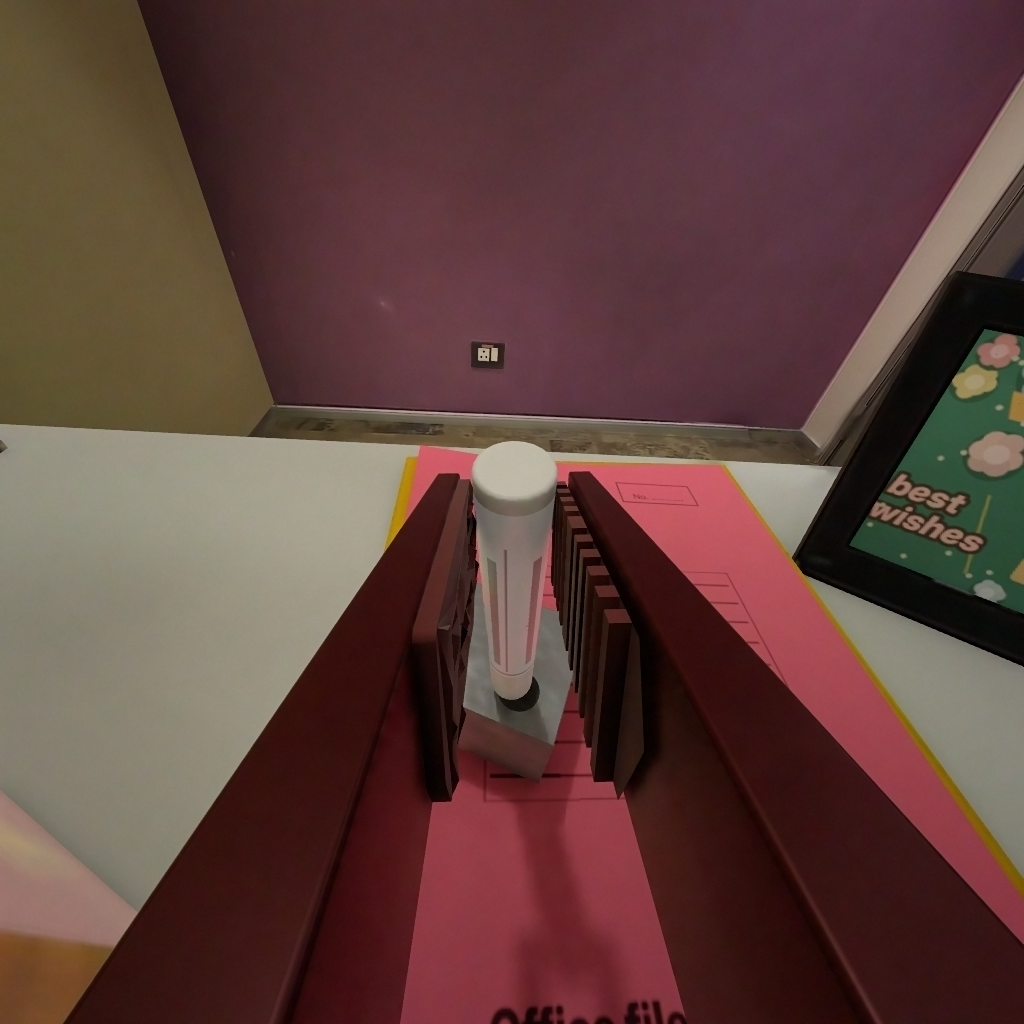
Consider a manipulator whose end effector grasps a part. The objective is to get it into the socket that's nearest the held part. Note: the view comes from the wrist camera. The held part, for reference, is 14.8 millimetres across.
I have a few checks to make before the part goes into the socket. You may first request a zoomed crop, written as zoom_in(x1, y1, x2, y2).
zoom_in(430, 580, 620, 770)
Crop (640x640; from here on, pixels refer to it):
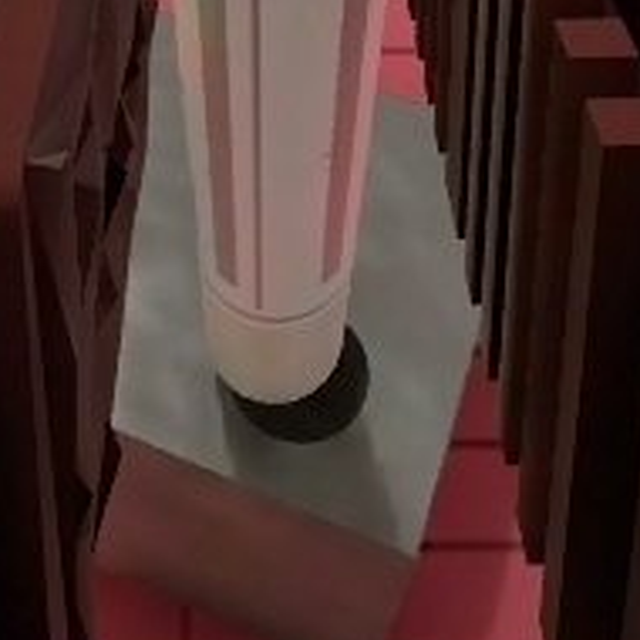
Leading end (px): (274, 334)
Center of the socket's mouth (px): (298, 370)
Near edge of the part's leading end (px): (261, 405)
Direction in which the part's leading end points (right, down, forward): [-0.01, 0.64, 0.77]
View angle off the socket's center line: 25°
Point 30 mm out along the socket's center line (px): (327, 227)
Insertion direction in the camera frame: [-0.08, 0.74, 0.67]
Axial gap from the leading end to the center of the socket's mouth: 4 mm
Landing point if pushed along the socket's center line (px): (271, 353)

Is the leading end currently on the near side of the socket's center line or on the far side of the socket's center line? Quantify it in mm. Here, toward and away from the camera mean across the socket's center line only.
Far side, 1 mm

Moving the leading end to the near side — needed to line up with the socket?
Yes

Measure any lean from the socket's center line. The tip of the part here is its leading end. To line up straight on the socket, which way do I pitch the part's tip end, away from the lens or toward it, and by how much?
Toward the lens, 8°

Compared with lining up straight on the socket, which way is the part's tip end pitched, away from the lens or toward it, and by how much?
Away from the lens, 8°
